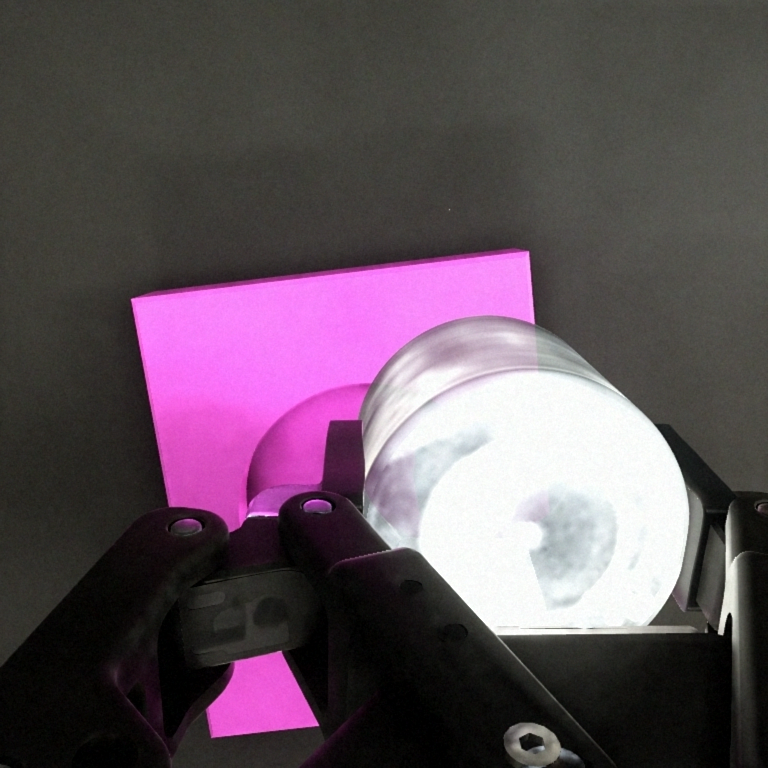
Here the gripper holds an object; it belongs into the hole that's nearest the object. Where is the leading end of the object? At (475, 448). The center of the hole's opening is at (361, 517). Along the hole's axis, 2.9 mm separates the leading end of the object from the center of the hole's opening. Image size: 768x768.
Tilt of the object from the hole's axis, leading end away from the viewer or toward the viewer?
toward
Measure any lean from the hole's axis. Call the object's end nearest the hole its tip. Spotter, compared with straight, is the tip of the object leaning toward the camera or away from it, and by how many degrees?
Toward the camera, 3.7°
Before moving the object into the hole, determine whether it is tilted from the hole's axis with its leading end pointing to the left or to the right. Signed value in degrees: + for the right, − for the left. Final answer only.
-0.6
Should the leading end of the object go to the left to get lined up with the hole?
yes
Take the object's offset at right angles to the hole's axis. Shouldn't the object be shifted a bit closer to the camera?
No
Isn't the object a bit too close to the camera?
Yes
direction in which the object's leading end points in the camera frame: [-0.03, -0.26, 0.96]
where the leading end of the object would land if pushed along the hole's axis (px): (473, 445)
